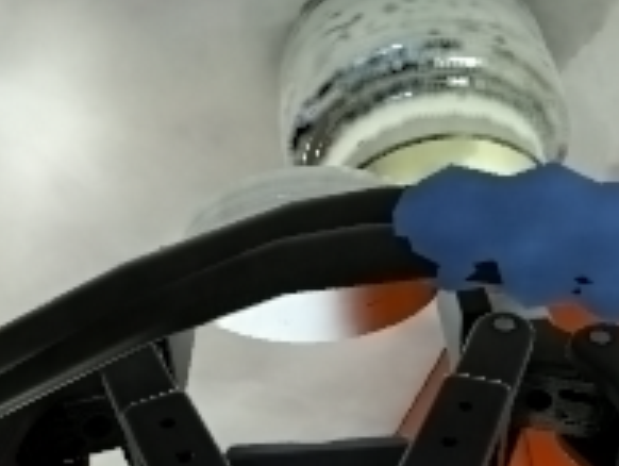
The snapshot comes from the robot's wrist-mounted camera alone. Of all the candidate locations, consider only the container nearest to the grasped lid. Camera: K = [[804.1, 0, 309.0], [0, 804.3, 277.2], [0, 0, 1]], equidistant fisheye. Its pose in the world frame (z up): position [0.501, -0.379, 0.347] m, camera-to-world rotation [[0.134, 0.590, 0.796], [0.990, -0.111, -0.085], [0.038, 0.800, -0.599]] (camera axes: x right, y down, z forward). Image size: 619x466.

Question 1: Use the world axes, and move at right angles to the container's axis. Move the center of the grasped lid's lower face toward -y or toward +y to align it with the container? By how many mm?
33 mm +y
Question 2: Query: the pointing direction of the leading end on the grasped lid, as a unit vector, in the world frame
[-0.13, 0.02, -0.99]
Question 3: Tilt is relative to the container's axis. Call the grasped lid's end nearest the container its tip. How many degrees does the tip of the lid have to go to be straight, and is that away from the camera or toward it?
8°, away from the camera
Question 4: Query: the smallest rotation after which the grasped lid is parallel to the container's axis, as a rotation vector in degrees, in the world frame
[-1, -8, 0]
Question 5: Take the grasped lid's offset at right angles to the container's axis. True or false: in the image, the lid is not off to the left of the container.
False
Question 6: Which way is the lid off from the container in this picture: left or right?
left
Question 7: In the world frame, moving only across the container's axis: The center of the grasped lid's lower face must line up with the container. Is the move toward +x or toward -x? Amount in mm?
3 mm +x
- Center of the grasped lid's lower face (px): (311, 242)
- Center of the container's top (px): (442, 220)
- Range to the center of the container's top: 20.2 cm
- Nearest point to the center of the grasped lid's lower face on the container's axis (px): (445, 235)
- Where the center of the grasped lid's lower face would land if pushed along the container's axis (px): (310, 227)
